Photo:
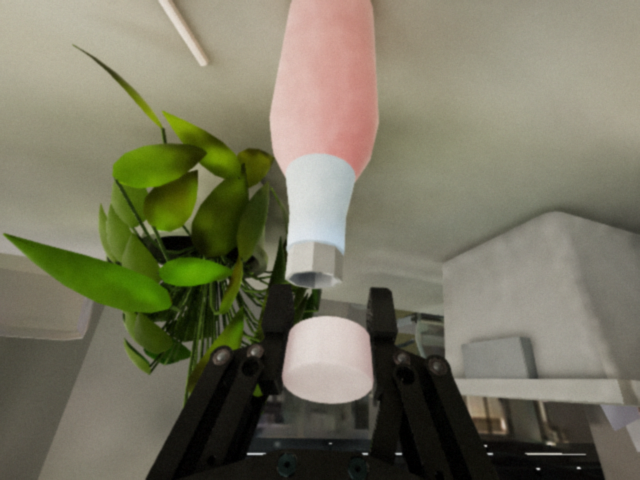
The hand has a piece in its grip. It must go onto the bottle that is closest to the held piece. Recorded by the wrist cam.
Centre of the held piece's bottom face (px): (328, 340)
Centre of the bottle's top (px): (313, 280)
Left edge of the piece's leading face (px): (288, 338)
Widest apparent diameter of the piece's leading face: 83 px
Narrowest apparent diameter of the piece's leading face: 45 px
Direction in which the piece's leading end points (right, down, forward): [0.06, -0.64, 0.77]
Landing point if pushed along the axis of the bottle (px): (331, 274)
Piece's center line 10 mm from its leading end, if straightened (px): (327, 370)

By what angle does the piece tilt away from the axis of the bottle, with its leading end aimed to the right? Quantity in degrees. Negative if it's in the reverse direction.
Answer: 1

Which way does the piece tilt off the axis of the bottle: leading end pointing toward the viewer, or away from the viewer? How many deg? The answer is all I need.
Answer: 24 deg away

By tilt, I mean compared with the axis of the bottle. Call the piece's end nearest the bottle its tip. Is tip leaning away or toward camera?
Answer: away

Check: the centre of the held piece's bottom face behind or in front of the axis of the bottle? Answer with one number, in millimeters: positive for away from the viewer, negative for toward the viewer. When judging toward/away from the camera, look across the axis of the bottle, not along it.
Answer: -9.1

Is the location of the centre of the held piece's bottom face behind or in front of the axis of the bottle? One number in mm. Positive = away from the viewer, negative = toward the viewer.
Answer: -9.1
